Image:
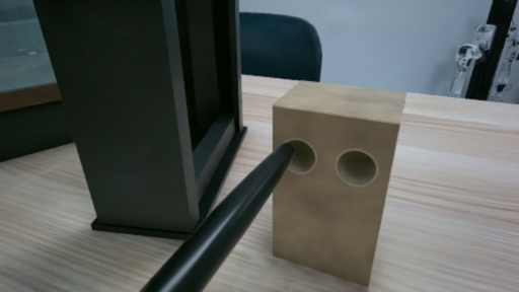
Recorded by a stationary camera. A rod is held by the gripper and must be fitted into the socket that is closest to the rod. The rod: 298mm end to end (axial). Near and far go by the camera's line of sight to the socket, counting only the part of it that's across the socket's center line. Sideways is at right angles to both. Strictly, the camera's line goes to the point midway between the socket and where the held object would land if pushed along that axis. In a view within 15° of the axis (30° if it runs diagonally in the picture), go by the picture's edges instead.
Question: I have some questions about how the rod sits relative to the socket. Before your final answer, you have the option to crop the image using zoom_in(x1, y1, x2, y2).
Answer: zoom_in(250, 80, 360, 190)
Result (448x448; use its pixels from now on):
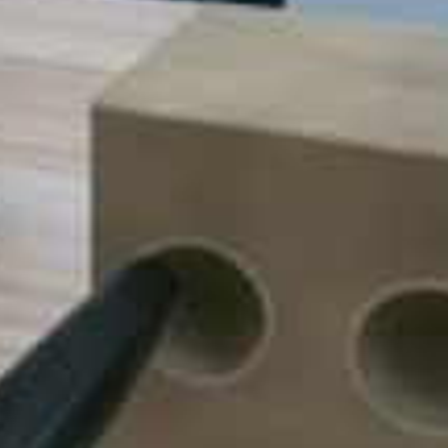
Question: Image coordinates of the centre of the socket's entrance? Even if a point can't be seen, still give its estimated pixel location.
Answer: (194, 312)
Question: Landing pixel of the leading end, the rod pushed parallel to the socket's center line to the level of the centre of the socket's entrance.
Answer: (179, 255)
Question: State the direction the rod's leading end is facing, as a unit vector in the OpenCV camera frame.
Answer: [0.42, -0.42, 0.80]
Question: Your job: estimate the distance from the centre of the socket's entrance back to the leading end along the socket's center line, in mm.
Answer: 6.3 mm
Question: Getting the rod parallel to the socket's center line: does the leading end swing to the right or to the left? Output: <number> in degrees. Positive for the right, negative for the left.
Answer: 0
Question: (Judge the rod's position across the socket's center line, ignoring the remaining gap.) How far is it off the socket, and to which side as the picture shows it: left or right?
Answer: 5.0 mm to the left
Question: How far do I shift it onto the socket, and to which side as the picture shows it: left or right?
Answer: 5.0 mm to the right
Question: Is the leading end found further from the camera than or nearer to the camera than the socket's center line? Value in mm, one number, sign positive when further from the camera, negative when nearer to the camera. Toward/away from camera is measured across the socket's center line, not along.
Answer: -4.6
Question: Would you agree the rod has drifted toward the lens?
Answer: Yes
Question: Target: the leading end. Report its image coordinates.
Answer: (158, 281)
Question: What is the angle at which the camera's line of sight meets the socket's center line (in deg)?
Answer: 34 degrees
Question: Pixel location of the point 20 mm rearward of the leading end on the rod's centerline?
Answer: (81, 377)
